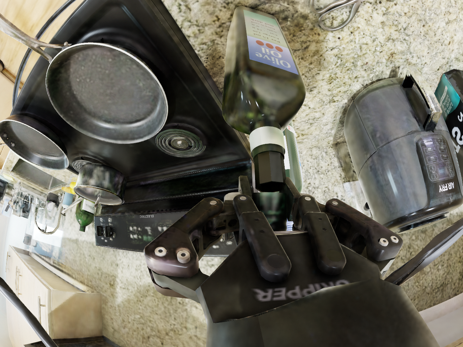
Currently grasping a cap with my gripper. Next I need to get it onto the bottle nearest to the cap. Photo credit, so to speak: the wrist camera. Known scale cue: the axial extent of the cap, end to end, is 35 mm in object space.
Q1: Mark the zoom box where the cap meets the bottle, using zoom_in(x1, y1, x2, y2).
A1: zoom_in(210, 150, 310, 250)
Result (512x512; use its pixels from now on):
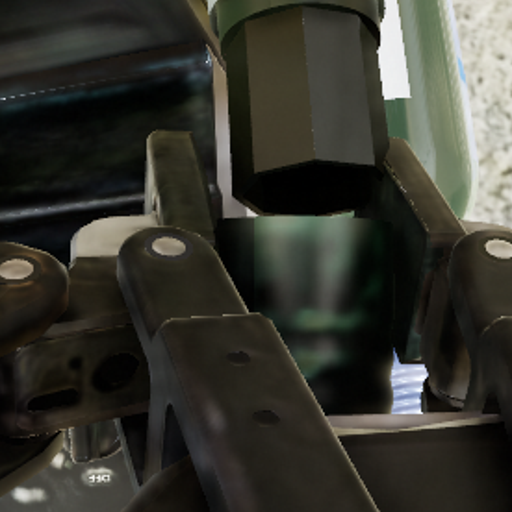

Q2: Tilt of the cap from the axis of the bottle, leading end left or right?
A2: Right

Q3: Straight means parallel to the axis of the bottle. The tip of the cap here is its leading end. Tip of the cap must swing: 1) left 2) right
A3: 1

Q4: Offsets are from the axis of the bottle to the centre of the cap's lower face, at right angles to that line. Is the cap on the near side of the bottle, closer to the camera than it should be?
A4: Yes

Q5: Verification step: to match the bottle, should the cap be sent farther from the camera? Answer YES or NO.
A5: YES

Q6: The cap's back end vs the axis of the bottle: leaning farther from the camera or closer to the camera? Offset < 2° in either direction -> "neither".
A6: Farther

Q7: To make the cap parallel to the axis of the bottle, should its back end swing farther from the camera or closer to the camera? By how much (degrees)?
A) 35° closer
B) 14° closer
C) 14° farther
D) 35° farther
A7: B
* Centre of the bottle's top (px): (312, 191)
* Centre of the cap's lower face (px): (292, 226)
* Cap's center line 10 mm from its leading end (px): (292, 292)
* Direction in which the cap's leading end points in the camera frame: [0.03, -0.98, 0.20]
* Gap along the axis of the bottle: 6.8 mm
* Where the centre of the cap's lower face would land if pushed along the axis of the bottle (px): (289, 184)
